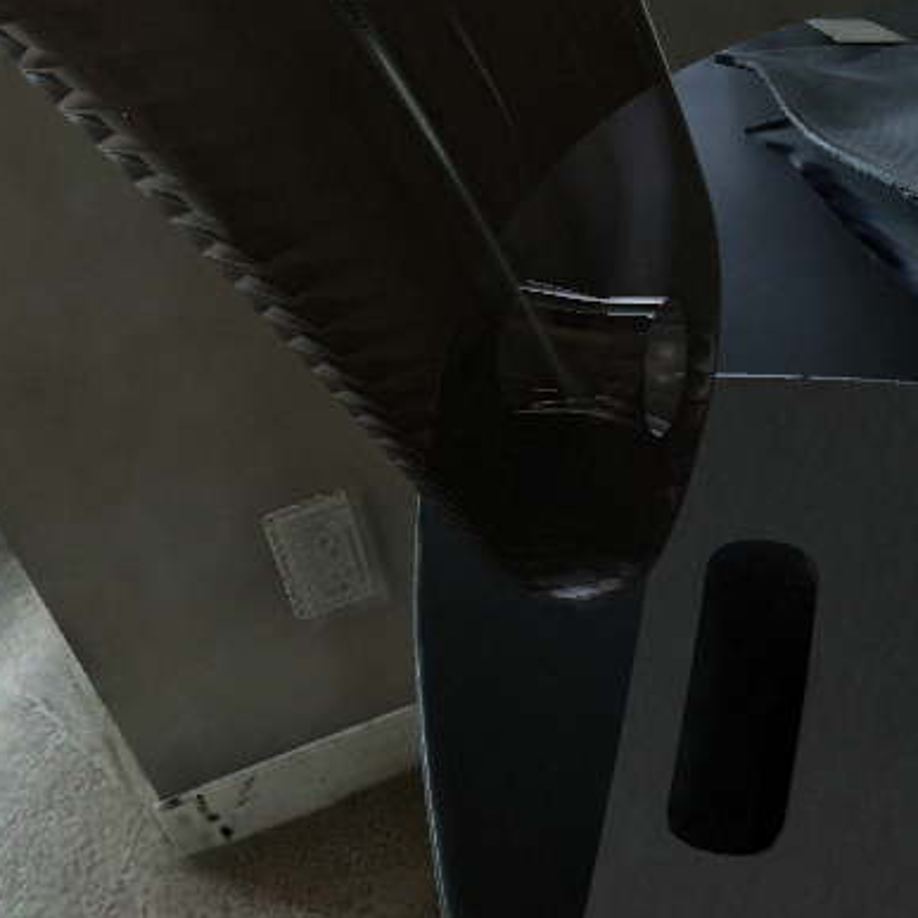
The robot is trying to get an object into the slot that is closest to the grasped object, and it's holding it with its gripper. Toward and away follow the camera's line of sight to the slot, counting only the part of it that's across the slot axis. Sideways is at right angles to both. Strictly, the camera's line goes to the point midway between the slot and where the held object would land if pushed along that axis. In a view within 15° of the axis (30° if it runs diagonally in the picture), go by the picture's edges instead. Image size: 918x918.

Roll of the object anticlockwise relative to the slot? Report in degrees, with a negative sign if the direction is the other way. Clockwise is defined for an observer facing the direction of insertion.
-7
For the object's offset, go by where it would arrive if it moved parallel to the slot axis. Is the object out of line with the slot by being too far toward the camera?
No
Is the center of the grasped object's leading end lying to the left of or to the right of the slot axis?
Right
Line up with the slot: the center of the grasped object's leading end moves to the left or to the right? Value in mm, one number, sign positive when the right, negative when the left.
-2.0
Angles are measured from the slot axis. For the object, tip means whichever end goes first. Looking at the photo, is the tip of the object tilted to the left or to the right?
To the left.
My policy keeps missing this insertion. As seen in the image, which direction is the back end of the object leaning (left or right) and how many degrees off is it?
Right, 4 degrees
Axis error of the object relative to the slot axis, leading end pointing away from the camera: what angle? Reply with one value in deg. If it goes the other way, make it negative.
3
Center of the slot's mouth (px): (745, 691)
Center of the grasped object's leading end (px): (643, 457)
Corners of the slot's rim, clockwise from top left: (710, 535), (822, 544), (776, 864), (659, 843)
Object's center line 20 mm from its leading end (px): (529, 219)
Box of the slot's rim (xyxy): [659, 535, 822, 864]
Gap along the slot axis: 31.8 mm
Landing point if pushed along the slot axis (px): (755, 655)
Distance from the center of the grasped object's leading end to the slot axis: 2.9 mm
